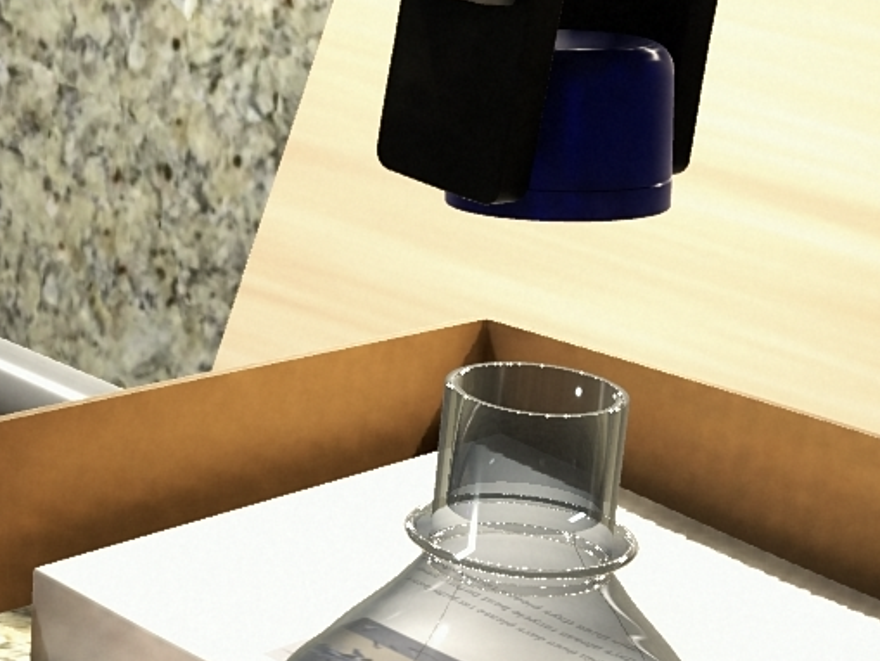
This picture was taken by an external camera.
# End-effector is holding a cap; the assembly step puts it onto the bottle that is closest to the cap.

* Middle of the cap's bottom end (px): (557, 204)
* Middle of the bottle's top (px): (537, 389)
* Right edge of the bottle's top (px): (630, 399)
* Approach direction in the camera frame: [-0.10, 0.94, 0.31]
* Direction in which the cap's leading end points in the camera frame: [-0.02, 0.97, 0.23]
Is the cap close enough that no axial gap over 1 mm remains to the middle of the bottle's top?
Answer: No
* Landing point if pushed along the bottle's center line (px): (537, 381)
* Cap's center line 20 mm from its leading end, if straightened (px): (574, 59)
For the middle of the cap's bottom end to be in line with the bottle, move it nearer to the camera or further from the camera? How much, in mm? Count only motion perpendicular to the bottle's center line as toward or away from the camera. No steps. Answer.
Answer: Nearer, 4.0 mm
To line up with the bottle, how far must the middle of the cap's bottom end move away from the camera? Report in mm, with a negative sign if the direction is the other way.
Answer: -4.0
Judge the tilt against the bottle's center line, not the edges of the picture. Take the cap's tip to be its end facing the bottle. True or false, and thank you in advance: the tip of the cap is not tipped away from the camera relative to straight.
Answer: True
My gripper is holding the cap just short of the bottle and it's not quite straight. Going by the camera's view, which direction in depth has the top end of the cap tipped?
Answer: Away from the camera
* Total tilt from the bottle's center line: 7 degrees
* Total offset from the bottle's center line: 4.0 mm
